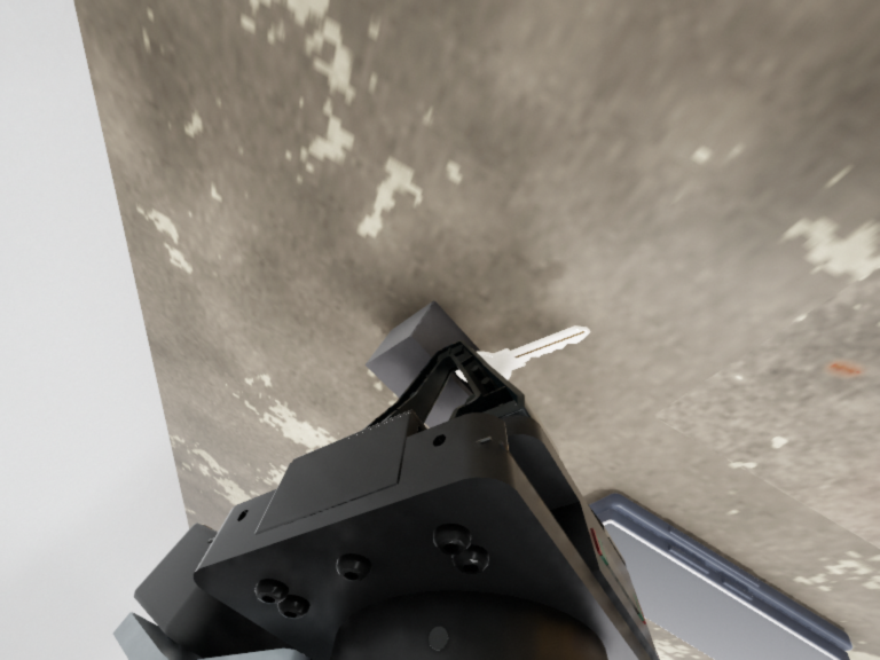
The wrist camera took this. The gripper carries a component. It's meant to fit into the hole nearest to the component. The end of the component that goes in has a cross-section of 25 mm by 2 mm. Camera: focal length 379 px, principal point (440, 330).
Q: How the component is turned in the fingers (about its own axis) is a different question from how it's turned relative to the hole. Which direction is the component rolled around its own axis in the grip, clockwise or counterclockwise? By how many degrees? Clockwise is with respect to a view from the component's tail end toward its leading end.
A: Counterclockwise, 15°
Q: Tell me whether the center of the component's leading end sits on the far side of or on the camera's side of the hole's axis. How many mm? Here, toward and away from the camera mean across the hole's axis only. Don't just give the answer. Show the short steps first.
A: Leading end at (461, 377), hole at (463, 378)
Gap along the axis ≈ 4.7 mm
Pushed straight in, it lands at (454, 380)
Its miss has a component of 9.3 px towards the camera
Scale that way ≈ 1.35 px/mm
Offset = 9.3 / 1.35 = 6.9 mm
Final answer: Camera's side, 6.9 mm
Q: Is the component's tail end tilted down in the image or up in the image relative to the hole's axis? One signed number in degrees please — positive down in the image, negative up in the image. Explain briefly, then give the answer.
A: Leading end at (461, 377)
50 mm back along its center line: (559, 340)
If it were straight, that would be at (555, 332)
The difference has a component of 8.1 px down in the image
At about 2.71 px/mm, that's 8.1 / 2.71 = 3.0 mm
Its tail end leans asin(3.0 / 50) = 3° that way, so its leading end points up in the image
Final answer: 3
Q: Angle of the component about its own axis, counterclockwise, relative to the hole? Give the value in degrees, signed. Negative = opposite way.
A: 17
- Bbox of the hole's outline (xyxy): [441, 353, 483, 402]
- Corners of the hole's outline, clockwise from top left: (445, 353), (483, 394), (480, 402), (441, 361)
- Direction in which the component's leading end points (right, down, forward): [-0.69, 0.36, 0.63]
